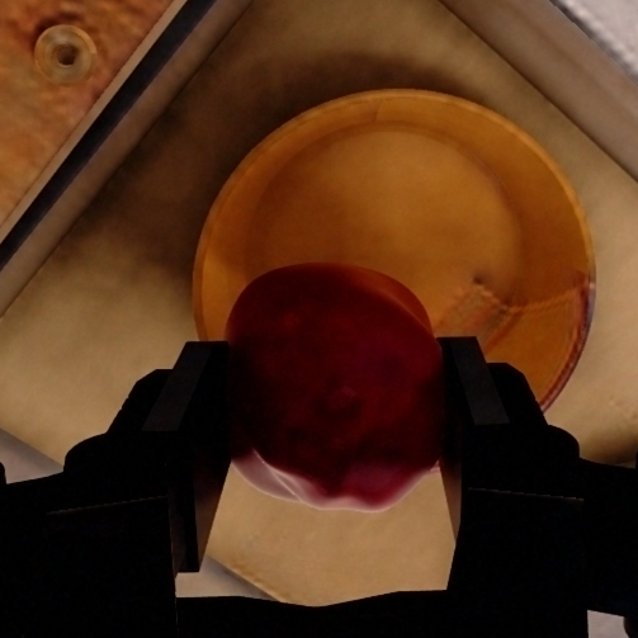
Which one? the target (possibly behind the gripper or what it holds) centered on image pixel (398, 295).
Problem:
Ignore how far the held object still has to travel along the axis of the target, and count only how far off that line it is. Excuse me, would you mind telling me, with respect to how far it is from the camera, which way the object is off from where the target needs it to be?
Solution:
Too far from the camera

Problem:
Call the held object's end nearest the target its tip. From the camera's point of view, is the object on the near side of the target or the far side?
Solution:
The far side.

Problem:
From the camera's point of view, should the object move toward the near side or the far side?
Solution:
Toward the near side.

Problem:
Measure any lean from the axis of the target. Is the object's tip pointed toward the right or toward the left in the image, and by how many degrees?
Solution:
Toward the left, 5°

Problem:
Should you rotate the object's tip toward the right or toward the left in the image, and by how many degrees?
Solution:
Toward the right, 5°

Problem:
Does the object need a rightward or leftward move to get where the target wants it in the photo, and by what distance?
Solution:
Rightward, 16.6 mm

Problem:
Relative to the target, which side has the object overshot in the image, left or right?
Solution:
Left

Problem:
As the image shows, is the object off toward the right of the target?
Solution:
No
